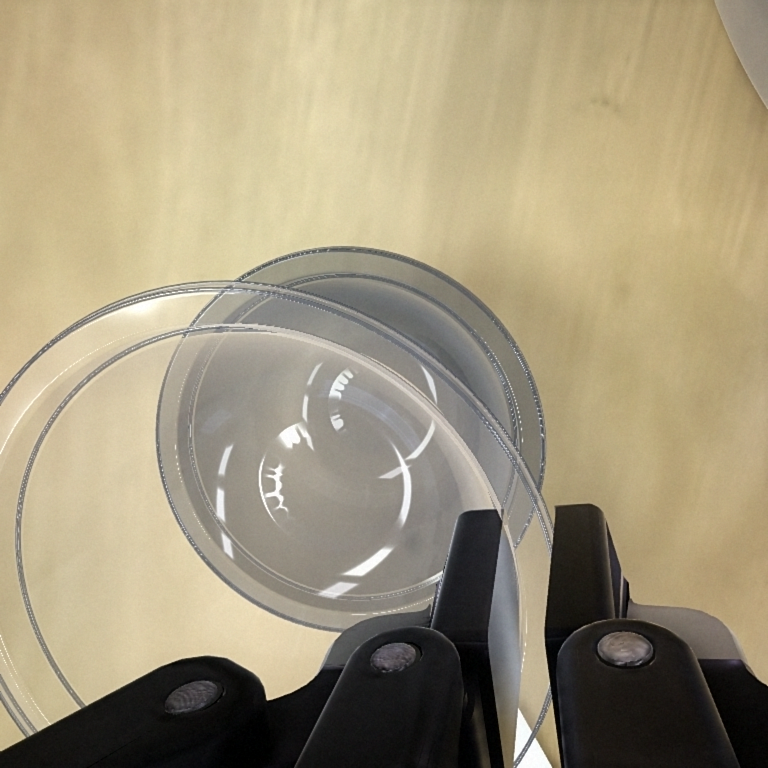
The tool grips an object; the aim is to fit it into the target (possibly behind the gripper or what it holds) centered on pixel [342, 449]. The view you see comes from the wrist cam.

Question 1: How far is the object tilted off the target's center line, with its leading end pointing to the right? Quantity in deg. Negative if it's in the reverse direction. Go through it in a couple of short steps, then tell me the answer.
Leading end at x=327, y=485
50 mm back along its center line: x=245, y=593
If it were straight, that would be at x=259, y=579
The difference has a component of 14.7 px to the left
At about 6.22 px/mm, that's 14.7 / 6.22 = 2.4 mm
Its tail end leans asin(2.4 / 50) = 3° that way, so its leading end points to the right
Final answer: 3
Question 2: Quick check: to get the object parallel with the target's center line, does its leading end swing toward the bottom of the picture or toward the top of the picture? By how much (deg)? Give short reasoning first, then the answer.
Leading end at x=327, y=485
50 mm back along its center line: x=245, y=593
If it were straight, that would be at x=259, y=579
The difference has a component of 15.5 px toward the bottom of the picture
At about 6.06 px/mm, that's 15.5 / 6.06 = 2.6 mm
Its tail end leans asin(2.6 / 50) = 3° that way, so its leading end points toward the top of the picture
Final answer: down, 3°
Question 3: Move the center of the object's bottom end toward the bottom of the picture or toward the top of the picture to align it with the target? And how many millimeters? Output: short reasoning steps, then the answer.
Leading end at x=327, y=485, target at x=342, y=449
Gap along the axis ≈ 21.4 mm
Pushed straight in, it lands at x=346, y=459
Its miss has a component of 10.5 px toward the bottom of the picture
Scale that way ≈ 3.98 px/mm
Offset = 10.5 / 3.98 = 2.6 mm
Final answer: up, 2.6 mm
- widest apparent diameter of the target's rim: 350 px
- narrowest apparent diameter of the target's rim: 332 px
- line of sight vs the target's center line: 18°
